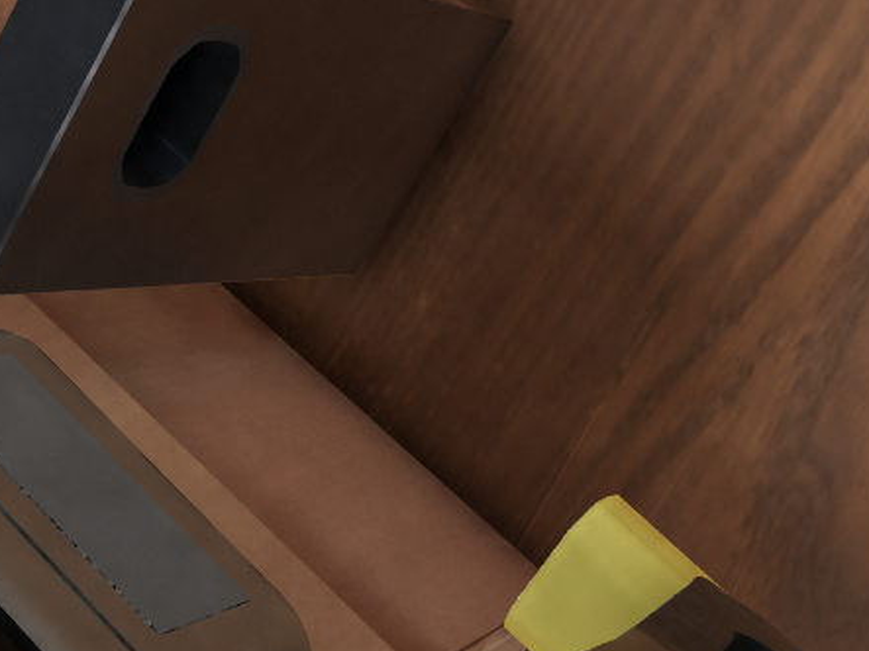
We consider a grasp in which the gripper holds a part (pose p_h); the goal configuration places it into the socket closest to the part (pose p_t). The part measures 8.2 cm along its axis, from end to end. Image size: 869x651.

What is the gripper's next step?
Shift the part 11.1 mm toward the top of the picture and 4.8 mm toward the viewer. Then slide it straight in.
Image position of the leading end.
(559, 560)
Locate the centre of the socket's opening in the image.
(181, 115)
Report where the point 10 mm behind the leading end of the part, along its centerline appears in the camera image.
(612, 608)
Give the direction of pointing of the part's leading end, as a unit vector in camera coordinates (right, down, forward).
[-0.72, -0.64, 0.28]
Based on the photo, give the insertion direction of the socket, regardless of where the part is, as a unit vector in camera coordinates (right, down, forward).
[-0.72, -0.64, 0.27]
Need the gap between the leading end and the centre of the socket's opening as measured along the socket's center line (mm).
87.6 mm
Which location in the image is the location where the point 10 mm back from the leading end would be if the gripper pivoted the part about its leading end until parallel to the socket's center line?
(612, 608)
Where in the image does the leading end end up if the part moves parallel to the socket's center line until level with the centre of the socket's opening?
(144, 181)
